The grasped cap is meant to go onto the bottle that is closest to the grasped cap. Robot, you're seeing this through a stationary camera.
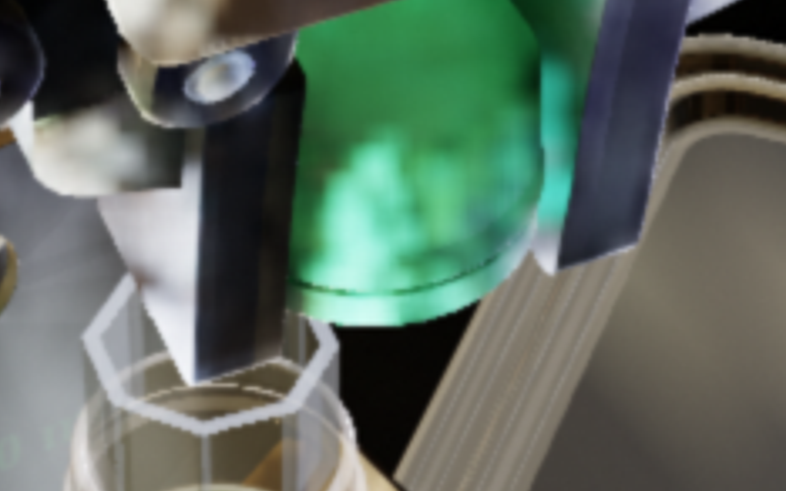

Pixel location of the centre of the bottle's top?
(209, 341)

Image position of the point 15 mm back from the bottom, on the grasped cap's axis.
(371, 70)

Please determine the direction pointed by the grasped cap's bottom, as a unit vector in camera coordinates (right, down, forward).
[0.13, 0.71, 0.69]

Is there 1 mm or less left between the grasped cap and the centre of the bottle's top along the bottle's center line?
no

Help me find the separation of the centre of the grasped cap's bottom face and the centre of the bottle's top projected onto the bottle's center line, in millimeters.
13.8 mm

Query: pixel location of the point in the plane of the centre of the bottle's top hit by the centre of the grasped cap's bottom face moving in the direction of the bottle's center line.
(372, 338)

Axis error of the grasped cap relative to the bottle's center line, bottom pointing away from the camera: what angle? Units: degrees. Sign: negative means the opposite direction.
-1

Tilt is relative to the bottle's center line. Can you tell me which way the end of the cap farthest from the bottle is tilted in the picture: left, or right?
Left

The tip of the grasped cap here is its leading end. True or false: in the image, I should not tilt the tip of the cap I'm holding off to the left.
False

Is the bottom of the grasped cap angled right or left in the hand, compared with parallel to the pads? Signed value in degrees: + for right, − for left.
0

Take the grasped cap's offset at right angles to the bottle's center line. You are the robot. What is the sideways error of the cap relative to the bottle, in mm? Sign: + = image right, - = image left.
+13.1 mm

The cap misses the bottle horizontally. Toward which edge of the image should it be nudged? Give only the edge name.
left
